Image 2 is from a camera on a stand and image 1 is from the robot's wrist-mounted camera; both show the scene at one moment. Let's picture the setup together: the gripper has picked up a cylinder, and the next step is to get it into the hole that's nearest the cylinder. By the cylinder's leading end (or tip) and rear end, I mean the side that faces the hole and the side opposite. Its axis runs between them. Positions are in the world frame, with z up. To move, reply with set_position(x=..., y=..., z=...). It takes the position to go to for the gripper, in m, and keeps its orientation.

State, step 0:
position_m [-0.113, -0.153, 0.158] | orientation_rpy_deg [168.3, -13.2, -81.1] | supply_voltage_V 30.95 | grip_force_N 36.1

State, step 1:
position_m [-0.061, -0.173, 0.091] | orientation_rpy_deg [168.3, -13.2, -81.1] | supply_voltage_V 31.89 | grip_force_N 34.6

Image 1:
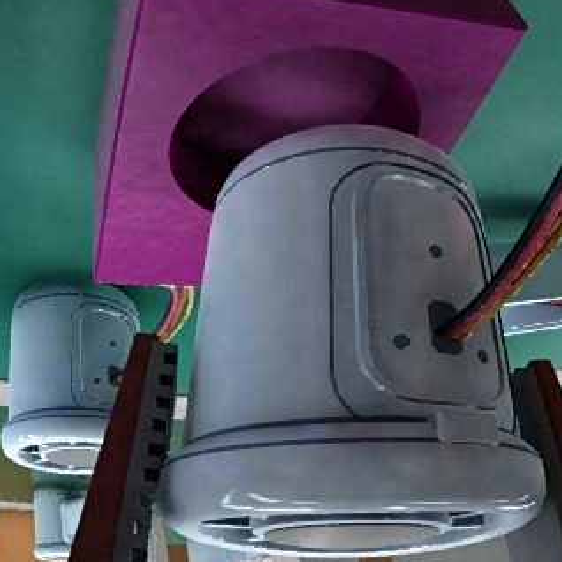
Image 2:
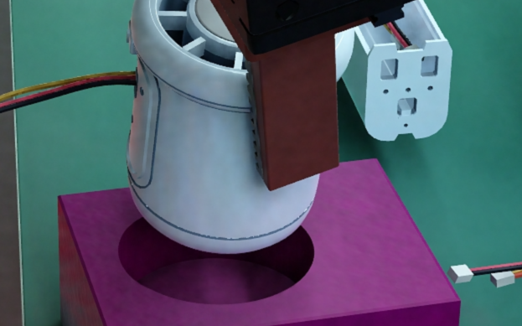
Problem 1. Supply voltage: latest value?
31.89 V
